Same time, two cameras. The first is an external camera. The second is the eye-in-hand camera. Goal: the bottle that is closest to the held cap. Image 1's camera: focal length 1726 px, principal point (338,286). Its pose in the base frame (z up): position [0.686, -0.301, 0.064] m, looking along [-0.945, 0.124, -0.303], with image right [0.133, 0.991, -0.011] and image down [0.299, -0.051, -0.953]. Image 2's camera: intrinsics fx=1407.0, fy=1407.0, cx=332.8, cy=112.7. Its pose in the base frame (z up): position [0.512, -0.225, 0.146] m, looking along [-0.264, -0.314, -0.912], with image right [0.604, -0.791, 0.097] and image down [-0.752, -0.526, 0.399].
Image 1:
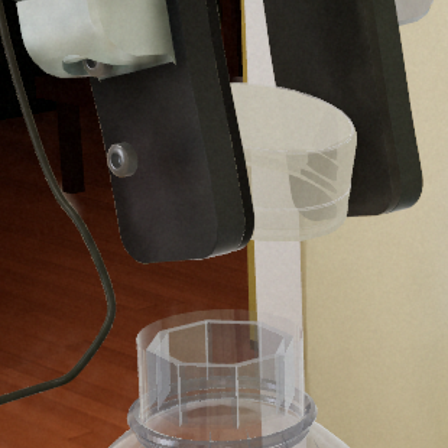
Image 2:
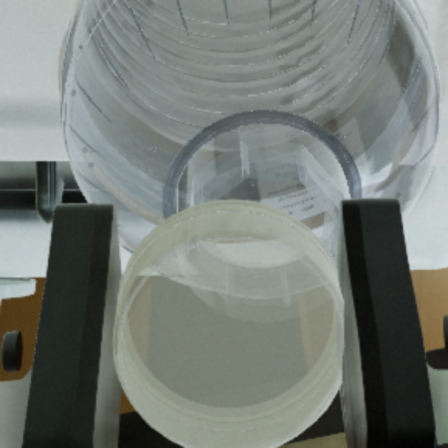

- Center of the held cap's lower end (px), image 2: (231,310)
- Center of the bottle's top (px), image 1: (220,342)
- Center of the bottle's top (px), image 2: (267,239)
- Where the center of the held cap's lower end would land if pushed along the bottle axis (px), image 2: (226,227)
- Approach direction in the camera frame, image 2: [-0.10, -0.40, 0.91]
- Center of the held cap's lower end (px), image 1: (253,199)
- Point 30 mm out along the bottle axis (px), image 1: (213,145)
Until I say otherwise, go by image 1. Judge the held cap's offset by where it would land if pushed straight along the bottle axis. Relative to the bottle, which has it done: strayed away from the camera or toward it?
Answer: away
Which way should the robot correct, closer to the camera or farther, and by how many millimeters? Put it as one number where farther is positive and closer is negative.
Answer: -1.9 mm
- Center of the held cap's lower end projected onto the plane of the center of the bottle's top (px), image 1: (257,337)
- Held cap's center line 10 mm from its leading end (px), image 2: (232,337)
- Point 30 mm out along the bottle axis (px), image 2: (281,364)
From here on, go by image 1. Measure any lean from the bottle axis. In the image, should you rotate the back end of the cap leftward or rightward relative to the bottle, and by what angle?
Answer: Leftward, 9°
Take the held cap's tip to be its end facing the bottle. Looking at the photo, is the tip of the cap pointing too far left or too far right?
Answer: It's pointing too far left.
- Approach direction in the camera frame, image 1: [0.01, 0.95, 0.30]
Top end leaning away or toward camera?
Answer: toward
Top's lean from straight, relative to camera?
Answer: 10° toward the camera.
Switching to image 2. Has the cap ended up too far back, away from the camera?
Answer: No
